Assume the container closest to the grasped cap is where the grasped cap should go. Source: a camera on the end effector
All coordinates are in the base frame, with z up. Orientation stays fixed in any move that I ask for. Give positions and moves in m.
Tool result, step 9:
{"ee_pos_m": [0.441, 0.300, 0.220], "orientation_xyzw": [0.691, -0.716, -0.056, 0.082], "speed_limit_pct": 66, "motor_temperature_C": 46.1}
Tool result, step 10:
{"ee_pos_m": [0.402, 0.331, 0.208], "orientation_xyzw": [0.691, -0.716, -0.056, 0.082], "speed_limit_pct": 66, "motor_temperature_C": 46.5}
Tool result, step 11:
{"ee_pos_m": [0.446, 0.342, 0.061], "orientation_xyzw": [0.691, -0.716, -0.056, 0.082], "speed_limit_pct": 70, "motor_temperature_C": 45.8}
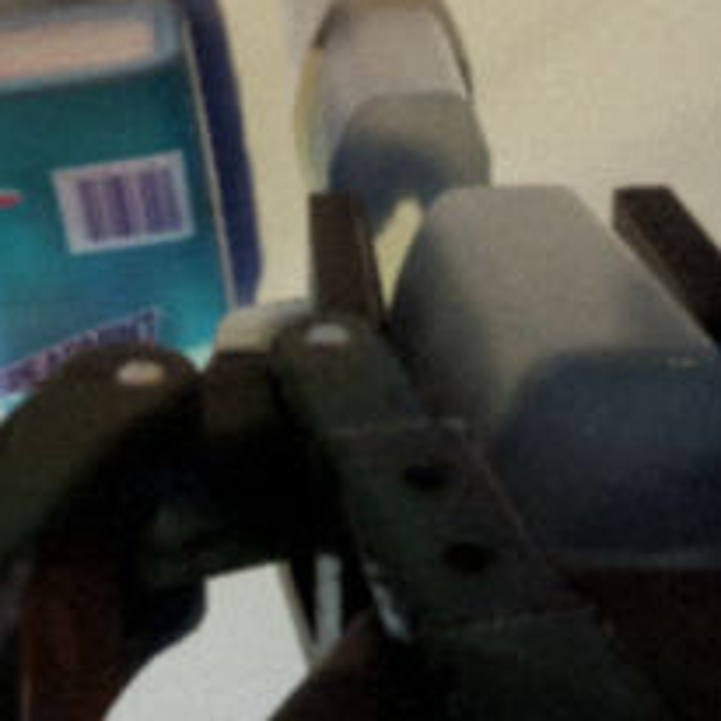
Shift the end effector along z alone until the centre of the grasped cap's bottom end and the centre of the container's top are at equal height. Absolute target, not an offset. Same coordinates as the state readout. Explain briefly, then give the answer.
Now at [0.446, 0.342, 0.061]
Move by [0.000, 0.000, -0.033]
x: 0.446 + 0.000 = 0.446
y: 0.342 + 0.000 = 0.342
z: 0.061 - 0.033 = 0.028
Answer: [0.446, 0.342, 0.028]

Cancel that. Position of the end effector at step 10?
[0.402, 0.331, 0.208]

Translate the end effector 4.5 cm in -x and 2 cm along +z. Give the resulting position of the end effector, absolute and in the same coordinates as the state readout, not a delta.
[0.401, 0.342, 0.081]
